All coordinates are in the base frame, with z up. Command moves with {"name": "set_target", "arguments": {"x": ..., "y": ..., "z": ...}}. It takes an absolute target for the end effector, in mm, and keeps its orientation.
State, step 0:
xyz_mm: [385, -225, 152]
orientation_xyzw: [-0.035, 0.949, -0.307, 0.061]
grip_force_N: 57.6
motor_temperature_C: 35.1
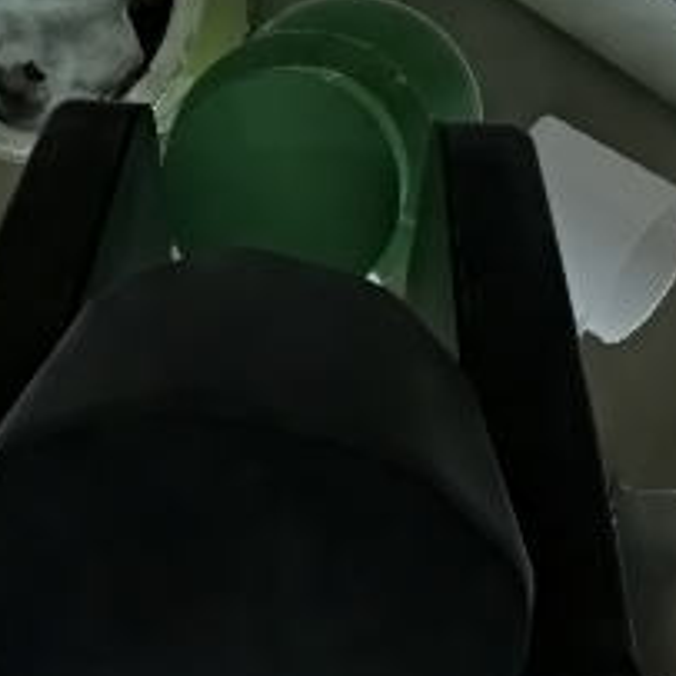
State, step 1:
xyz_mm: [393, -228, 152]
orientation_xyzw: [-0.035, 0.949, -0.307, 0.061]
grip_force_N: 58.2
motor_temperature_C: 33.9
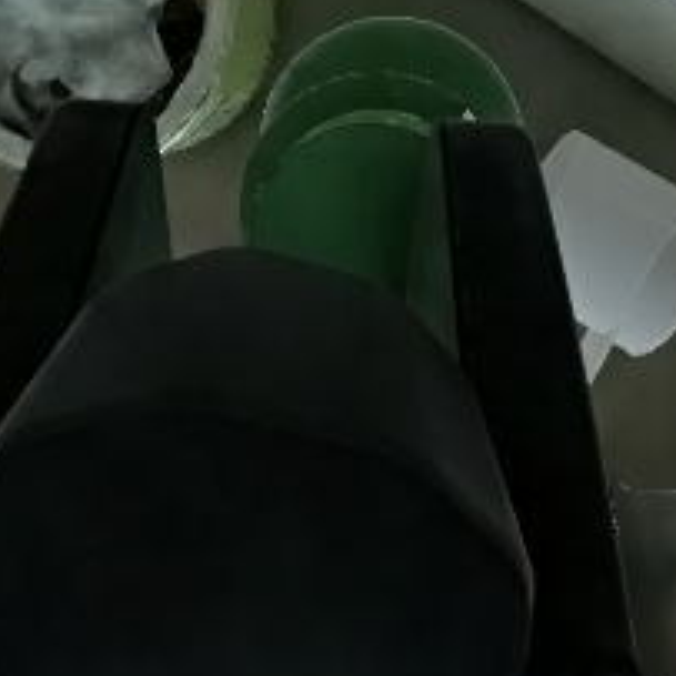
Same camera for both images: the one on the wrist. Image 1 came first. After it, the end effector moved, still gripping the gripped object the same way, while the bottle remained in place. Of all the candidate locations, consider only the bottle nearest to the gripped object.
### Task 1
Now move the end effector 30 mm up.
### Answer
{"name": "set_target", "arguments": {"x": 393, "y": -228, "z": 182}}

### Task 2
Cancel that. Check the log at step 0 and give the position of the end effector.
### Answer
[385, -225, 152]

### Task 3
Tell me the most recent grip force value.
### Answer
58.2 N
